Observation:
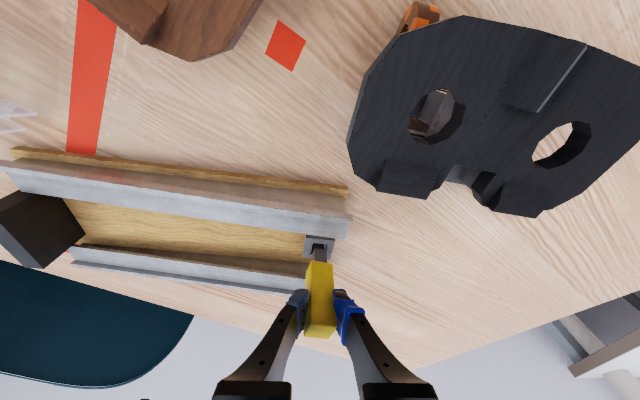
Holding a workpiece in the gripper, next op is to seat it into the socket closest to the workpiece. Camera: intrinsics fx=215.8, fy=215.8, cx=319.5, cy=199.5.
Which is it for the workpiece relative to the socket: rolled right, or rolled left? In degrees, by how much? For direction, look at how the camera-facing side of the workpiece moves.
Can't tell exactly from this view: somewhere between 14.0° left and 14.0° right. I'd look again from closer, or from another side.
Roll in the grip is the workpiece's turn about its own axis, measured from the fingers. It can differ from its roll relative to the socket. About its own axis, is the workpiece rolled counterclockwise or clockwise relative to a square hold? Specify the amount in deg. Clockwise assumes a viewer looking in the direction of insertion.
Unclear from this view: somewhere between 28.0° clockwise and 0.0°. A closer look or another angle would help.
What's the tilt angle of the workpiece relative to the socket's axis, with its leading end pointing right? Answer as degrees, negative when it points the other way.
-0.5
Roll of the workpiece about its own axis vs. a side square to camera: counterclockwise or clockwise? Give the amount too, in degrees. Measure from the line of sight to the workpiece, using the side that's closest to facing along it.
Unclear from this view: probably between 22.0° clockwise and 6.0° counterclockwise. A closer look or another angle would help.
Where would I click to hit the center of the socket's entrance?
[318, 249]
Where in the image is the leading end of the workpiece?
[318, 251]
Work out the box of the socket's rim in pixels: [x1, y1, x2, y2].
[309, 243, 327, 255]
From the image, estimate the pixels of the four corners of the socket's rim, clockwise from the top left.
[311, 243], [327, 244], [324, 255], [309, 253]
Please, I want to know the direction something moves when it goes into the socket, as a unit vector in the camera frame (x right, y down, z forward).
[-0.01, -0.59, 0.81]
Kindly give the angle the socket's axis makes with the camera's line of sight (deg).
48.8°
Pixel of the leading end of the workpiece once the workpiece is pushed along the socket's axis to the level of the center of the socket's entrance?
[318, 249]
